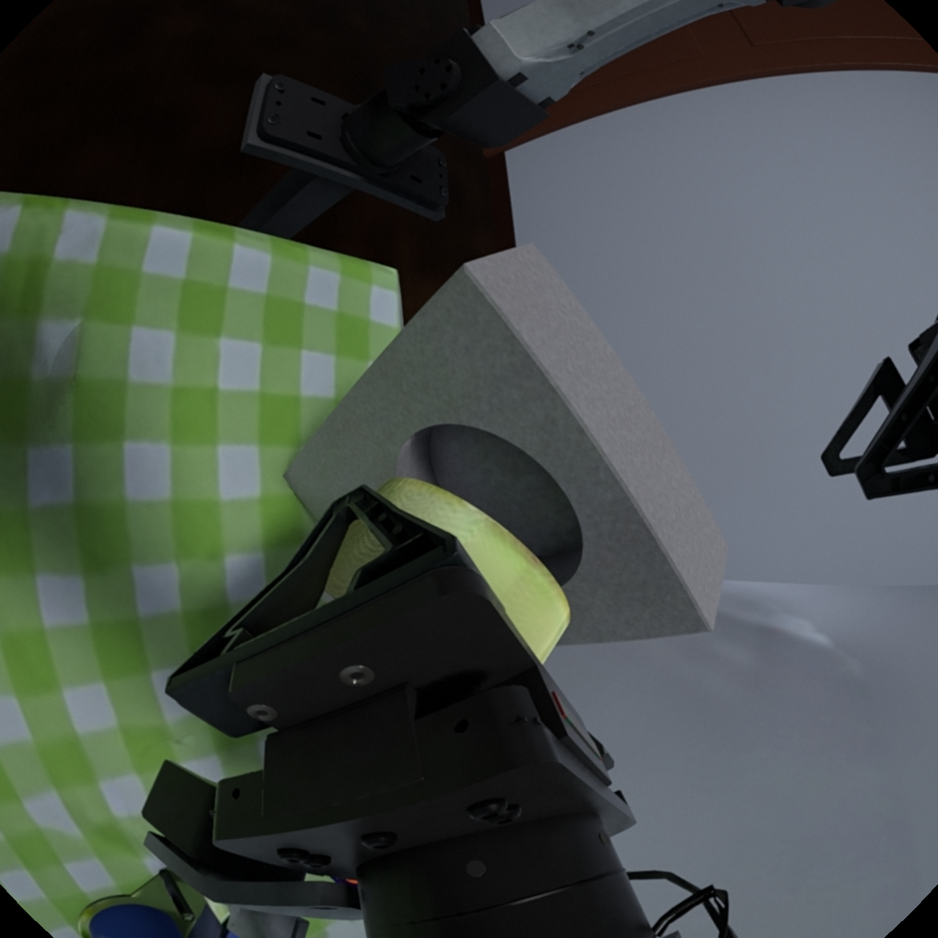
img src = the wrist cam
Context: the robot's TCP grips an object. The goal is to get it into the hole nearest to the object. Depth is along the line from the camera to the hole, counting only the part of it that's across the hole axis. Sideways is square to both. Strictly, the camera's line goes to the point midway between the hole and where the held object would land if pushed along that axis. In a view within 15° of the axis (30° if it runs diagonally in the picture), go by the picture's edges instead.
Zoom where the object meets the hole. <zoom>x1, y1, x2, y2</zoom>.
<zoom>320, 330, 720, 730</zoom>
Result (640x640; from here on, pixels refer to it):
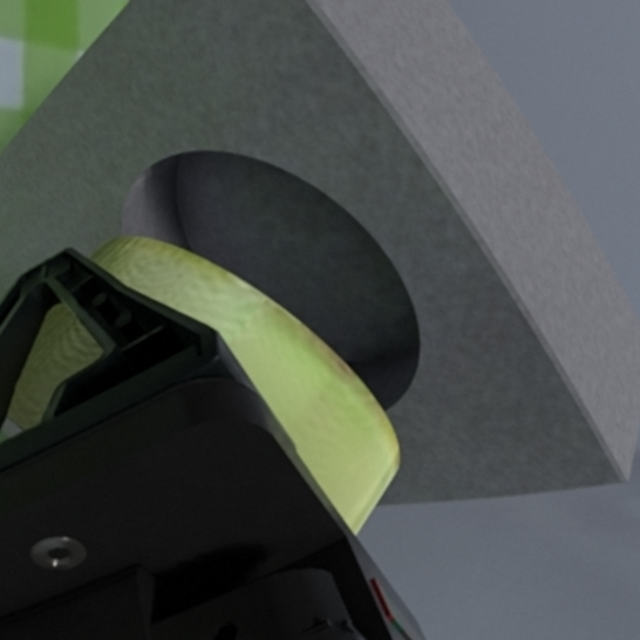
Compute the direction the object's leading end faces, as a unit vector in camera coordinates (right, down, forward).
[0.58, -0.66, 0.48]
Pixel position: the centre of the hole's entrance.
[257, 303]
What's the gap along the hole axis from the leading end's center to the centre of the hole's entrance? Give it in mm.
22 mm
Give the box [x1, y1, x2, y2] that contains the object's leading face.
[96, 234, 399, 482]
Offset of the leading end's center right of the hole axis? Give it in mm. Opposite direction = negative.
+7
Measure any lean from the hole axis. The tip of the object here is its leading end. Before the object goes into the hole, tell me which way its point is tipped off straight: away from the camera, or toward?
Toward
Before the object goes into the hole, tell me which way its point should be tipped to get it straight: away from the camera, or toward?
Away
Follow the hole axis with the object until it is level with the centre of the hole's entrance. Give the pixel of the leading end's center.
[284, 311]
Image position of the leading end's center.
[237, 372]
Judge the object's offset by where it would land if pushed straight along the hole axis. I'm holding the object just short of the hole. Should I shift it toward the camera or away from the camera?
I should shift it away from the camera.
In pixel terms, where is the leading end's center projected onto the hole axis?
[208, 361]
